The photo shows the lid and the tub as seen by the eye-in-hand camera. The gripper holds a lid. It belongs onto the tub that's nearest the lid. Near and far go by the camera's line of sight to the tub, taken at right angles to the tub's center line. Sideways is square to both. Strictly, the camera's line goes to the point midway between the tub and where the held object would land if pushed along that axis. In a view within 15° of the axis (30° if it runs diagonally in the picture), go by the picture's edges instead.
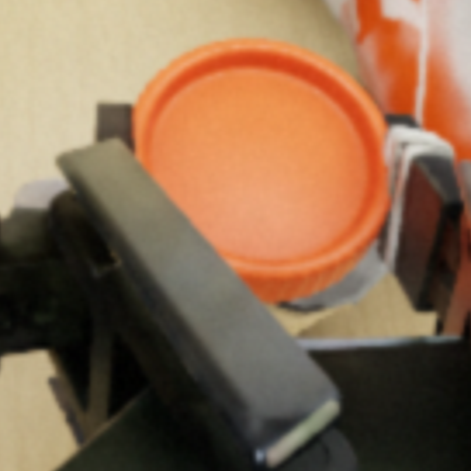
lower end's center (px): (254, 175)
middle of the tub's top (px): (304, 207)
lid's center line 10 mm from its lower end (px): (264, 148)
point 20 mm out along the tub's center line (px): (326, 171)
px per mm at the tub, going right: 4.7
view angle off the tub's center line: 23°
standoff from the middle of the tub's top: 17.4 mm
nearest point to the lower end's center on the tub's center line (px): (323, 176)
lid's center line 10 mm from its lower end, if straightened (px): (263, 154)
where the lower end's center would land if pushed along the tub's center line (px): (241, 206)

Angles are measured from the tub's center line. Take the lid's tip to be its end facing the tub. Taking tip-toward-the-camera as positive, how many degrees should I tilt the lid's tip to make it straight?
-7 degrees

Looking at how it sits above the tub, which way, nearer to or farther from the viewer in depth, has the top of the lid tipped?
Away from the viewer

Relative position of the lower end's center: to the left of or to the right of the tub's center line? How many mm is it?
11.7 mm left

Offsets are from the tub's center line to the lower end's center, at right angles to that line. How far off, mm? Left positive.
11.7 mm
